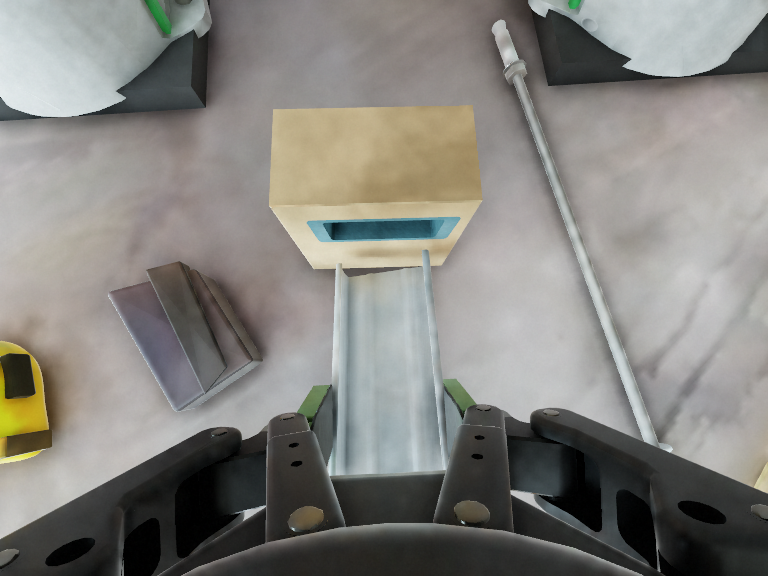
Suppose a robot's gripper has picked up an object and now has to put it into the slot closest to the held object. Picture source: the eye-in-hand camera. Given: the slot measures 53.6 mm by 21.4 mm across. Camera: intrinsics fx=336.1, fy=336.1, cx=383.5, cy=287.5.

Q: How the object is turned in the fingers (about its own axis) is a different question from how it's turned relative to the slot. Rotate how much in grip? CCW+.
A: -13°
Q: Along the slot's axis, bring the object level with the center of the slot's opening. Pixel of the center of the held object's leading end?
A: (383, 247)
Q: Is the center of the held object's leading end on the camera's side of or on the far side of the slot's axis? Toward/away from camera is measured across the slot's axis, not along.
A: far side
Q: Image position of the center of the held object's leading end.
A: (384, 264)
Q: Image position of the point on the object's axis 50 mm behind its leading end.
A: (387, 357)
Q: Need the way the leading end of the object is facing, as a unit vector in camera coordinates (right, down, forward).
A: [-0.03, -0.89, 0.45]
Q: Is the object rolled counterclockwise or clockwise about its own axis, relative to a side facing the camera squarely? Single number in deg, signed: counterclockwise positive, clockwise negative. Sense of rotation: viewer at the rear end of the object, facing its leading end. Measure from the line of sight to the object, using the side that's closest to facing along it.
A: +13
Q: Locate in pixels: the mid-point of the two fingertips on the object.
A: (386, 405)
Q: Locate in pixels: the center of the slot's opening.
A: (383, 230)
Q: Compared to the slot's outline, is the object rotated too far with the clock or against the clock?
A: against
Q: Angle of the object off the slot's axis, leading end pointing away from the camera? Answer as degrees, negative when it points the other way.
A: +14
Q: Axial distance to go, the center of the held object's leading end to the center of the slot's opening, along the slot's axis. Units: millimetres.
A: 9.3 mm
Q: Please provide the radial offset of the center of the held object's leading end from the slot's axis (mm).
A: 24.1 mm
